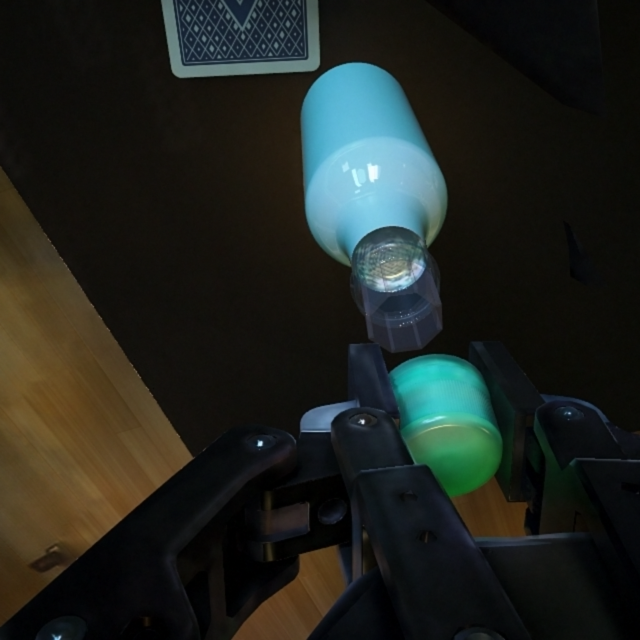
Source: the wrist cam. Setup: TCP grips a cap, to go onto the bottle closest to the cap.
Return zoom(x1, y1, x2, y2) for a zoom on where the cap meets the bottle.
zoom(270, 210, 520, 460)
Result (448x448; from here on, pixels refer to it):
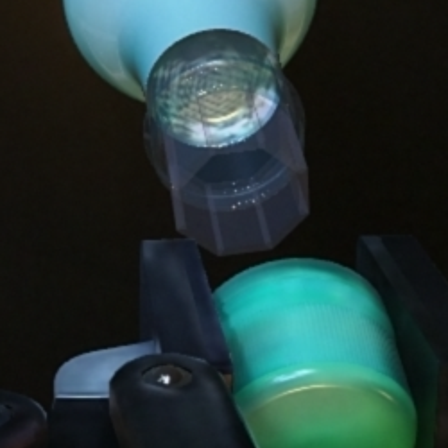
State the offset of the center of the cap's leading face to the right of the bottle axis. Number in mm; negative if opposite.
+1.8
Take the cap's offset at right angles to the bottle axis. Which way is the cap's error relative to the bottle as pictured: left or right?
Right
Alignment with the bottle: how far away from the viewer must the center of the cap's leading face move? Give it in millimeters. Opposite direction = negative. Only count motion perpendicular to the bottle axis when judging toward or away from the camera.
-5.2
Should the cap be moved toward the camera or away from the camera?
toward the camera
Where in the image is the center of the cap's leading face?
(288, 335)
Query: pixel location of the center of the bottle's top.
(241, 200)
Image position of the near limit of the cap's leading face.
(270, 259)
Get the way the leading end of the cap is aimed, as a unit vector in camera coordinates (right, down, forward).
[-0.03, -0.57, 0.82]
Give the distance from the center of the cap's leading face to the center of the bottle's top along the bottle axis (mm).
24.1
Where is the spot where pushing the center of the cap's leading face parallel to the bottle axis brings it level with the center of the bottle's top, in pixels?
(260, 225)
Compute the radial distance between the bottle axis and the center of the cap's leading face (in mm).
5.5
